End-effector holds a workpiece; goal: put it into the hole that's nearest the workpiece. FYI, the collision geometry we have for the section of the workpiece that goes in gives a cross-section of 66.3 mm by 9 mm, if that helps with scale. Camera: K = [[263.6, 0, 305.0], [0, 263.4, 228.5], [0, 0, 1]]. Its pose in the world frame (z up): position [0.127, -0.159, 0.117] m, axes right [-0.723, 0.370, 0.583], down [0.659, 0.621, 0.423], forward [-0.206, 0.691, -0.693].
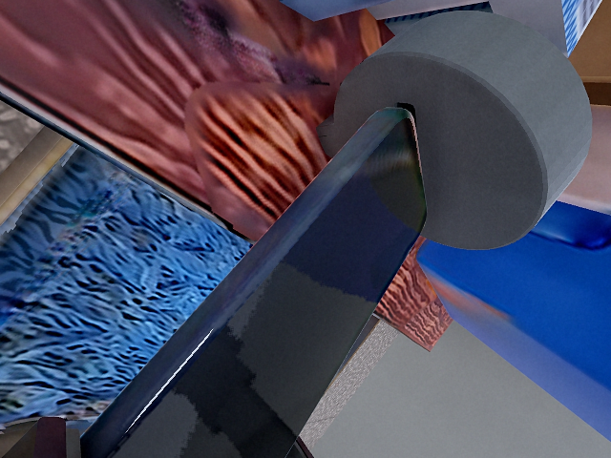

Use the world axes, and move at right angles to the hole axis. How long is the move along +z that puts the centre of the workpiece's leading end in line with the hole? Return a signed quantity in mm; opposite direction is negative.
-13.0
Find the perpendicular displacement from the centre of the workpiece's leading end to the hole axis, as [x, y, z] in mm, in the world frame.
[0.0, 16.2, -13.0]
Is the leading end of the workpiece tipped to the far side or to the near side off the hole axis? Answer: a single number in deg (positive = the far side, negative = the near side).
1
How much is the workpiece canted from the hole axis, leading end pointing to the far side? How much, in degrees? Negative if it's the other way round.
1
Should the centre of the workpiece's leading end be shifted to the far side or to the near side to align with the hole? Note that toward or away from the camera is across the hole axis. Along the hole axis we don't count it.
Far side
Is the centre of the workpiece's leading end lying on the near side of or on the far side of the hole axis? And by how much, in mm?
Near side, 20.8 mm
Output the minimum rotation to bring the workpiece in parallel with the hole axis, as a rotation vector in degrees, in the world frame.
[0, 8, -6]
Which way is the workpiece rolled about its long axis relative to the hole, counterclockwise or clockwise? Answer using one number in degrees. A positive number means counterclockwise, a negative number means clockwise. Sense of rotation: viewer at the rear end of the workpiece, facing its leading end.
-1
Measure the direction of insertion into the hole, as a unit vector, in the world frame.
[-1.00, 0.00, 0.00]
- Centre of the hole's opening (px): (411, 170)
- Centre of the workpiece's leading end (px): (413, 169)
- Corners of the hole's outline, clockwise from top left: (392, 101), (414, 104), (424, 220), (409, 213)
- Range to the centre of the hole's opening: 13.8 cm
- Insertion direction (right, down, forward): [0.72, -0.66, 0.21]
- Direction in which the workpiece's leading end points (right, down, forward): [0.59, -0.77, 0.24]
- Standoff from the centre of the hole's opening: 14.0 mm
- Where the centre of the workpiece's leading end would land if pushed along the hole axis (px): (435, 147)
